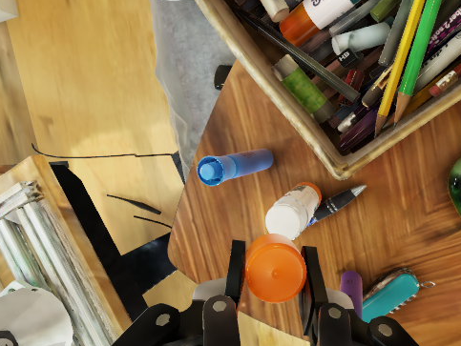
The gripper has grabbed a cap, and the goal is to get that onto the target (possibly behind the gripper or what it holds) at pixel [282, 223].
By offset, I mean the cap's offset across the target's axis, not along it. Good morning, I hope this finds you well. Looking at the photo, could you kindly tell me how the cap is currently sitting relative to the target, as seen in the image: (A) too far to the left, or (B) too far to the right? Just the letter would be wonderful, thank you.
B
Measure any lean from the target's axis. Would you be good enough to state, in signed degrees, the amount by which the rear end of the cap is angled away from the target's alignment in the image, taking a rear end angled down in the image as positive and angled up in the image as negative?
-7°
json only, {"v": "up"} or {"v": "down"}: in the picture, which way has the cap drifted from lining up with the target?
{"v": "down"}
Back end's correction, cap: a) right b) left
b
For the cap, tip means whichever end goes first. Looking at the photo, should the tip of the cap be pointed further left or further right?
It should be pointed further right.
